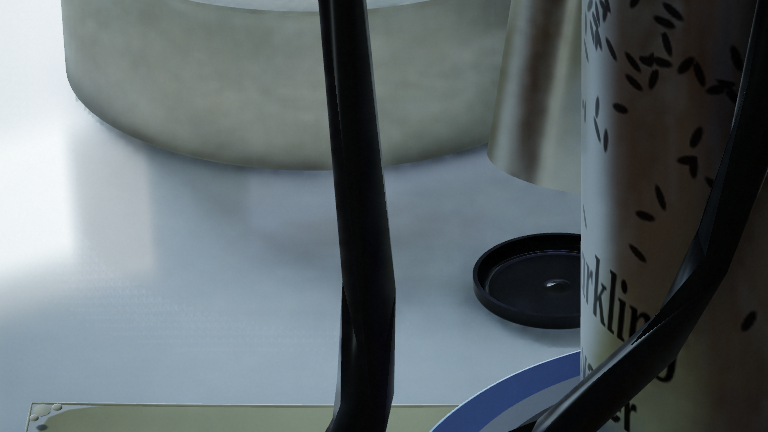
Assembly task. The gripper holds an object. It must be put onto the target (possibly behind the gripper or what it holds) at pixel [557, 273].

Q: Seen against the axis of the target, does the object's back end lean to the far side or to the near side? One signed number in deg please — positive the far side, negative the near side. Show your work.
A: If it were straight, the object would be seen about 63° from end-on
It's seen about 71° from end-on
Its back end leans 71 - 63 = 8° to the far side, so its bottom points to the near side
Answer: +8
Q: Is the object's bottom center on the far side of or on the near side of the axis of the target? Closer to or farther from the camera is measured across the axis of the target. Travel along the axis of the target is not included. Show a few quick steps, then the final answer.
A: Bottom at (569, 164), target at (557, 273)
Gap along the axis ≈ 22.6 mm
Pushed straight on, it lands at (568, 268)
Its miss has a component of 4.9 px to the far side
Scale that way ≈ 2.54 px/mm
Offset = 4.9 / 2.54 = 1.9 mm
Answer: Far side
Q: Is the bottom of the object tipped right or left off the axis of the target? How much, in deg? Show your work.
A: Bottom at (569, 164)
10 mm back along its center line: (577, 115)
If it were straight, that would be at (569, 117)
The difference has a component of 8.3 px right
At about 5.32 px/mm, that's 8.3 / 5.32 = 1.6 mm
Its back end leans asin(1.6 / 10) = 9° that way, so its bottom points left
Answer: Left, 9°
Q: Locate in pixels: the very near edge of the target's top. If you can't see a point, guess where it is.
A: (557, 316)
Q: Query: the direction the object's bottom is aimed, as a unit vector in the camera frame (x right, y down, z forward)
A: [-0.14, 0.93, 0.34]
